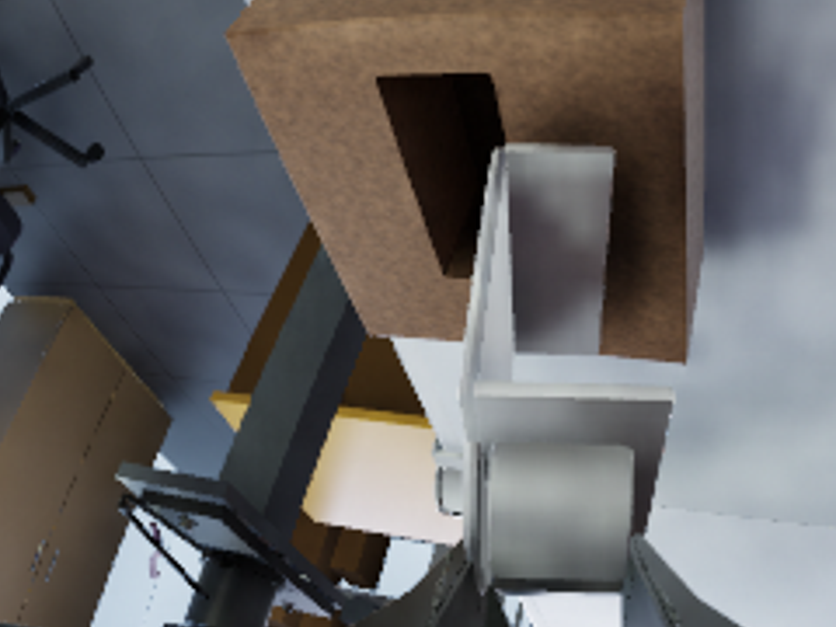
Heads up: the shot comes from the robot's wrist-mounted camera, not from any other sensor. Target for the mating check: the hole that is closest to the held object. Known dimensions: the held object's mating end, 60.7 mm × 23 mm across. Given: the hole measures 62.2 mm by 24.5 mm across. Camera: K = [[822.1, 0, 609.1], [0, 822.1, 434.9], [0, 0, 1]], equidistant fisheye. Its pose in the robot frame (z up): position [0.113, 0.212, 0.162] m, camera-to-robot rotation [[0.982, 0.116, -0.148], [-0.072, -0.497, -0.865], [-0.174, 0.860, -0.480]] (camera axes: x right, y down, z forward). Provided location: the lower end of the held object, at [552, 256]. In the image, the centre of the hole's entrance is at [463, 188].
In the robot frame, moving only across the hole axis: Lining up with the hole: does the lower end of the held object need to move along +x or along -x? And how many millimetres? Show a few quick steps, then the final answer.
Move right ≈ -23.0 mm, along [0.92, -0.39, 0.00]
Move farther from the camera ≈ -2.3 mm, along [-0.39, -0.92, 0.00]
x: -23.0 × 0.92 + -2.3 × -0.39 = -20.3 mm
So: 20.3 mm -x

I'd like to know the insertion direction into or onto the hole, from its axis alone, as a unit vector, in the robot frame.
[0.00, 0.00, -1.00]

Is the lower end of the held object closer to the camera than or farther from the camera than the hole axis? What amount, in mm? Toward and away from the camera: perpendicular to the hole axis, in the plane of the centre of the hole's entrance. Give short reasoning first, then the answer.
Leading end at [552, 256], hole at [463, 188]
Gap along the axis ≈ 8.3 mm
Pushed straight in, it lands at [560, 229]
Its miss has a component of 7.1 px farther from the camera
Scale that way ≈ 3.06 px/mm
Offset = 7.1 / 3.06 = 2.3 mm
So: 2.3 mm farther

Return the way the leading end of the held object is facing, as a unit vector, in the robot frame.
[-0.19, -0.07, -0.98]

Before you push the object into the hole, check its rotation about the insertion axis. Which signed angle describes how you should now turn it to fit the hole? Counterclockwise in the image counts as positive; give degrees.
+7°

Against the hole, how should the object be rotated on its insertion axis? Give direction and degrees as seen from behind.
Anticlockwise 7°

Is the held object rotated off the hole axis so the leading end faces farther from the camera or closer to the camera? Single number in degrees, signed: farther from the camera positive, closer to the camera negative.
+8

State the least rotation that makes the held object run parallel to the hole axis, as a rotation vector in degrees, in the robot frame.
[4, -11, 0]

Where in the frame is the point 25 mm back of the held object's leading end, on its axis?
[547, 345]

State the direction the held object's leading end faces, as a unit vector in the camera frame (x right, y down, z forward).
[-0.01, -0.83, 0.56]

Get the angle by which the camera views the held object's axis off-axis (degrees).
44

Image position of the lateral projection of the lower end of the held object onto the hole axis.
[452, 215]

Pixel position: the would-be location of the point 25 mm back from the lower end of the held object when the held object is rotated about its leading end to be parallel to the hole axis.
[525, 350]
